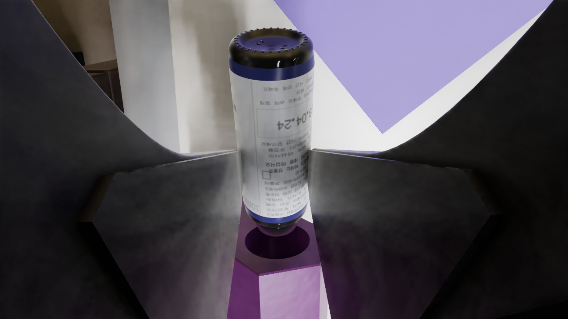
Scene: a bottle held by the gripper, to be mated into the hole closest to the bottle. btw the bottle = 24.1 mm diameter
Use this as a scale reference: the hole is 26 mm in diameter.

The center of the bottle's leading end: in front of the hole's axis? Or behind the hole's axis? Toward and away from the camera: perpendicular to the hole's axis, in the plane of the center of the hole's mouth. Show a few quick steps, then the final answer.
Leading end at (276, 220), hole at (277, 239)
Gap along the axis ≈ 9.7 mm
Pushed straight in, it lands at (277, 241)
Its miss has a component of 2.6 px toward the viewer
Scale that way ≈ 1.41 px/mm
Offset = 2.6 / 1.41 = 1.8 mm
Final answer: In front
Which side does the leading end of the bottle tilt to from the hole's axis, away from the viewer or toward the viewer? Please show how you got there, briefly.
If it were straight, the bottle would be seen about 60° from end-on
It's seen about 44° from end-on
Its back end leans 60 - 44 = 16° toward the viewer, so its leading end points away from the viewer
Final answer: Away
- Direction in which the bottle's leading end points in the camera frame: [0.01, 0.80, 0.60]
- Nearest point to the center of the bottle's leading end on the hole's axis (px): (276, 218)
